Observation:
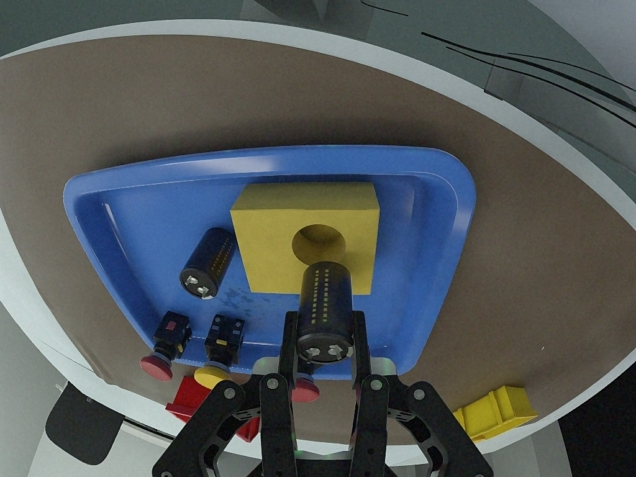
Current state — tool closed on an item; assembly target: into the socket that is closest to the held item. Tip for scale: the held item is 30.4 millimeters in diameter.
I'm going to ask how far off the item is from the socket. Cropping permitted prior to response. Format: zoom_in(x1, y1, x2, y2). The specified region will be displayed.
zoom_in(210, 200, 430, 420)
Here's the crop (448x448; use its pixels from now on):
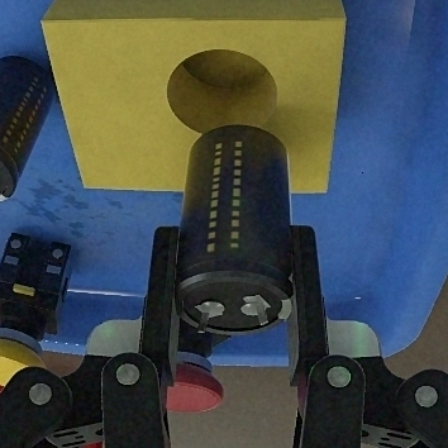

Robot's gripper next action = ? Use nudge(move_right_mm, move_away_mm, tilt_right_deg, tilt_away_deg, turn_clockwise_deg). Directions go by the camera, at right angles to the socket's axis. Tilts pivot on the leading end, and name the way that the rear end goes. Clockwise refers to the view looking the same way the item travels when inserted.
nudge(-6.5, -14.7, 0, 0, 0)

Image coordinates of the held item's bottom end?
(238, 160)

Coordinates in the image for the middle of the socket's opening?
(221, 96)

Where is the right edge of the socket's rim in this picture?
(277, 99)

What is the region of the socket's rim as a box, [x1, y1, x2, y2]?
[166, 49, 277, 137]

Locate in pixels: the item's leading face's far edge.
(235, 193)

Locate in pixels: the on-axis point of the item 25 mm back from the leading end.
(236, 223)

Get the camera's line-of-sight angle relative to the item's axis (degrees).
44°

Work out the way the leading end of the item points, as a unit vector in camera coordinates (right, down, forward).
[0.05, -0.59, 0.81]

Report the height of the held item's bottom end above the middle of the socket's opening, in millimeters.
12.3 mm

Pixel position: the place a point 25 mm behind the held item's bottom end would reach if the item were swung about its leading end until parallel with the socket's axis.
(235, 223)

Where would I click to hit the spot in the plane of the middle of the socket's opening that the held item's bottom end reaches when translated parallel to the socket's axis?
(240, 133)
